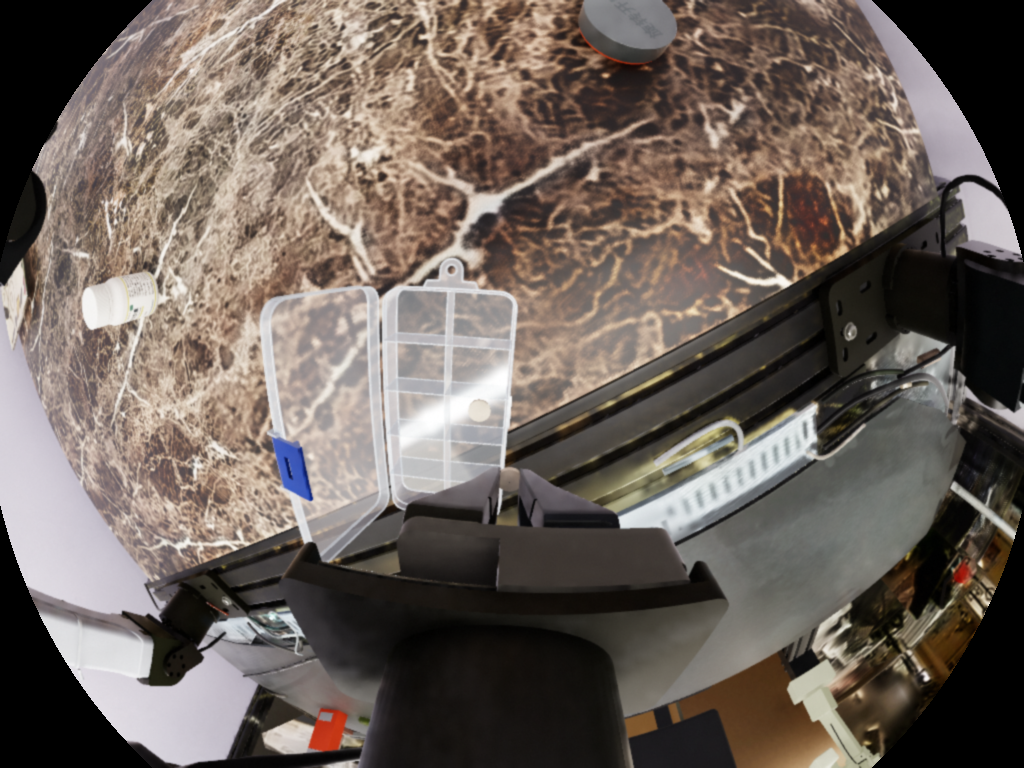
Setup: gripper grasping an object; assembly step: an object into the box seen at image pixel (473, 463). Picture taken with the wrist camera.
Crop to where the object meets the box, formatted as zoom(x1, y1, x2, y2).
zoom(370, 310, 620, 560)
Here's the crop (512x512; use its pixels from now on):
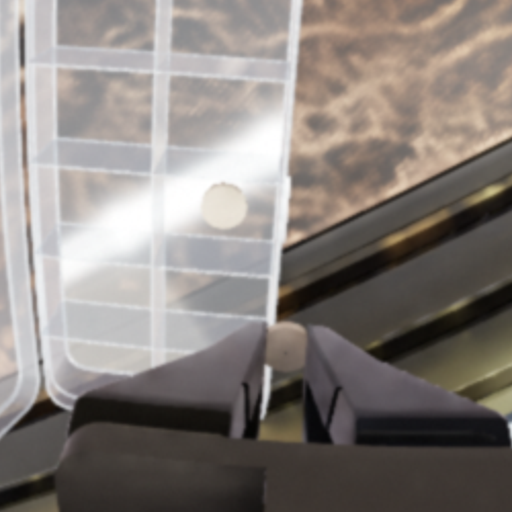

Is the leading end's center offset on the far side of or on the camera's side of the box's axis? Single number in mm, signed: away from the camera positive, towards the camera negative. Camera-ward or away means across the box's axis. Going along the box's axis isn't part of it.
-7.8

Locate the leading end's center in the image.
(285, 341)

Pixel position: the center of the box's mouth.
(211, 314)

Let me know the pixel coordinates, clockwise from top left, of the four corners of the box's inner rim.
(153, 268), (273, 278), (267, 357), (154, 347)

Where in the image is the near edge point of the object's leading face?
(288, 318)

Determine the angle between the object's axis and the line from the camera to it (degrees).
33.6 deg

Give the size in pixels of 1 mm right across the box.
3.9

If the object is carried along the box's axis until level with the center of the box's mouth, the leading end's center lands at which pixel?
(286, 295)
